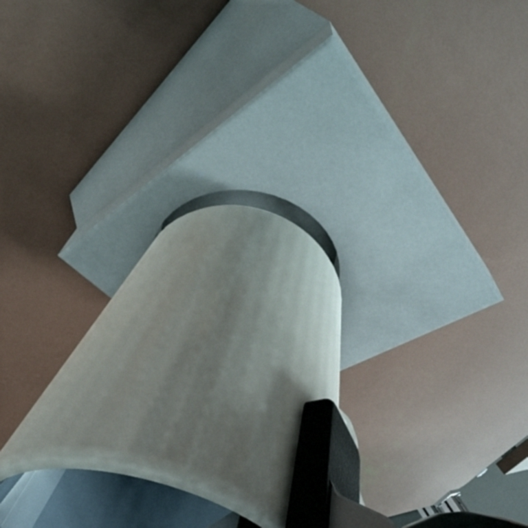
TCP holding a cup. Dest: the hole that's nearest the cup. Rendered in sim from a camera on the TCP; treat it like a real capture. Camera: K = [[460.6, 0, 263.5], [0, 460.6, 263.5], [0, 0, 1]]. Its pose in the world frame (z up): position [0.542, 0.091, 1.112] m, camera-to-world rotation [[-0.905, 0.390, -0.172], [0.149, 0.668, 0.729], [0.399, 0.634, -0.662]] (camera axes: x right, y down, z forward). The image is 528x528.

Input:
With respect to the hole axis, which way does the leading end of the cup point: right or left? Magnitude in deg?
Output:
6 degrees right
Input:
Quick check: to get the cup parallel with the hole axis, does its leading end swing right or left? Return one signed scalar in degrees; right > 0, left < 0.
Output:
-6
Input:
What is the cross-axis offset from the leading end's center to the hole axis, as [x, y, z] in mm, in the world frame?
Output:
[0.6, 0.9, -0.1]
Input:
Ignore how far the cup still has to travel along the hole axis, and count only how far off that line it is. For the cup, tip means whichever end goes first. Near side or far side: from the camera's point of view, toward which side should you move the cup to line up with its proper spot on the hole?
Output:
Far side
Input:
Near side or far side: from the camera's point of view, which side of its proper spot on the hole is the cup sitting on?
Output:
Near side
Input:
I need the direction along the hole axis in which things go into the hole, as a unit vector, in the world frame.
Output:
[-0.43, 0.19, -0.88]
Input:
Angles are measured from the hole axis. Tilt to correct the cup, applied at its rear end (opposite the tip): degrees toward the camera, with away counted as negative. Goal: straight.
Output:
-2°
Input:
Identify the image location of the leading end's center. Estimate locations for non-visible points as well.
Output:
(242, 289)
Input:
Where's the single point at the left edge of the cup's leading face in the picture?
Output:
(150, 268)
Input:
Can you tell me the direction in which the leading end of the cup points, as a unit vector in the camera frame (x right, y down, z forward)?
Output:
[0.17, -0.56, 0.81]
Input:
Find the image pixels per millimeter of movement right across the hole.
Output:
2.4
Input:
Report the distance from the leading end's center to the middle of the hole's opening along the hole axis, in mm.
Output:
11.1
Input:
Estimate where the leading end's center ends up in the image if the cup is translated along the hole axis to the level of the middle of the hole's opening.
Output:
(245, 272)
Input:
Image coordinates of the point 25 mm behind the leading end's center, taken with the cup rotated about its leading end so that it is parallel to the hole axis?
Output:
(234, 334)
